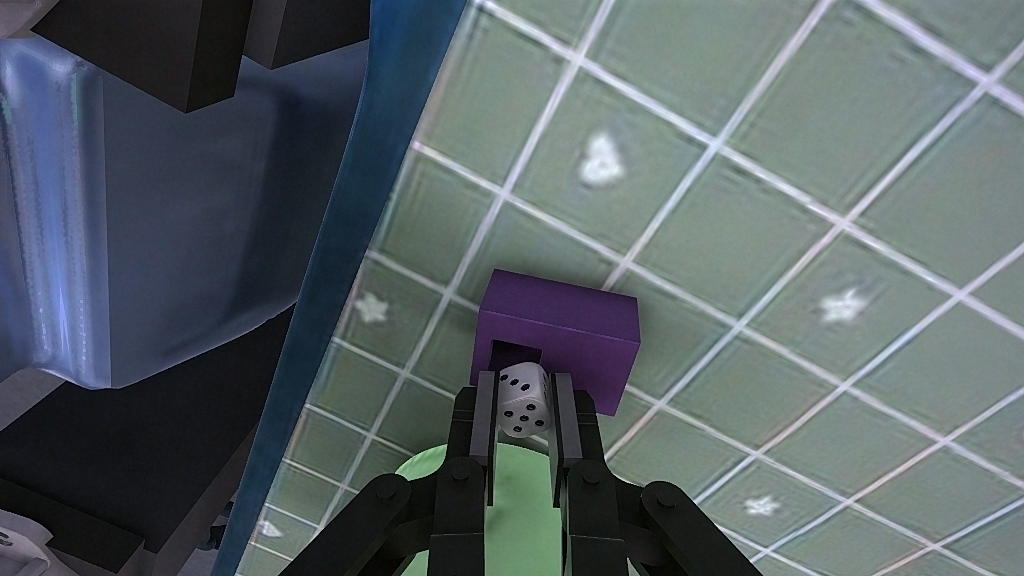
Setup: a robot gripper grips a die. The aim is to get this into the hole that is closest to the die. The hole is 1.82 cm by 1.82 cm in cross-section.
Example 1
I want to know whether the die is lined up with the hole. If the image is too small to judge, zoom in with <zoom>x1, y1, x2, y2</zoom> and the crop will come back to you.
<zoom>450, 300, 590, 440</zoom>
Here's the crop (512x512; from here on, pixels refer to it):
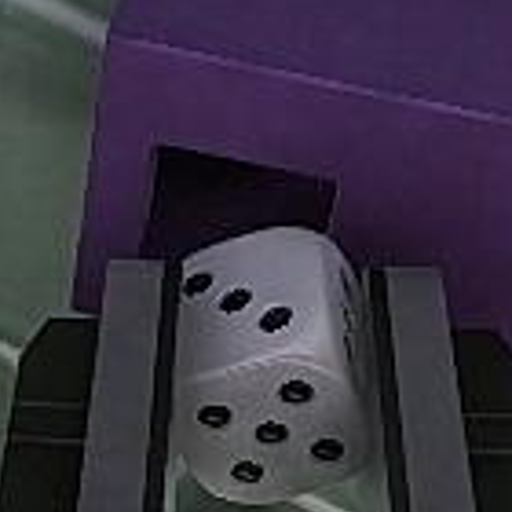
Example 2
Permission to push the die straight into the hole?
Not yet. Tilt the die's tail end 8° left, pivoting on its leading end. Roll it 31° clockwise, as seen from its tail end. Shift the die 4.7 mm left and 4.5 mm towards the camera. Then guide it straight in.
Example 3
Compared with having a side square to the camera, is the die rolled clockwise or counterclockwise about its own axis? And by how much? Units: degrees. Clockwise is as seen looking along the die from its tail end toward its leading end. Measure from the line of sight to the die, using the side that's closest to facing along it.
21° counterclockwise
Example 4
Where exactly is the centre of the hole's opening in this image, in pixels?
[232, 235]
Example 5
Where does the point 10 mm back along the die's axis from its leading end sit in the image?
[270, 374]
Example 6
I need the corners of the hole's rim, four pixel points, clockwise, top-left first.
[150, 141], [342, 182], [310, 324], [128, 285]
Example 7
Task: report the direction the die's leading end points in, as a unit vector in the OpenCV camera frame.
[0.01, -0.54, 0.84]
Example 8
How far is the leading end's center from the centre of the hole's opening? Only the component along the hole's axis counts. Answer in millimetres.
2.4 mm
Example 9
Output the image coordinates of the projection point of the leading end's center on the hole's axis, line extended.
[228, 251]
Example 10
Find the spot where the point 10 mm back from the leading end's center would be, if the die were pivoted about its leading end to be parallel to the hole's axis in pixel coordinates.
[254, 371]
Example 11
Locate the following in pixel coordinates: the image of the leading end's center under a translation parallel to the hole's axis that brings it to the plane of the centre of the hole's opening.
[273, 281]
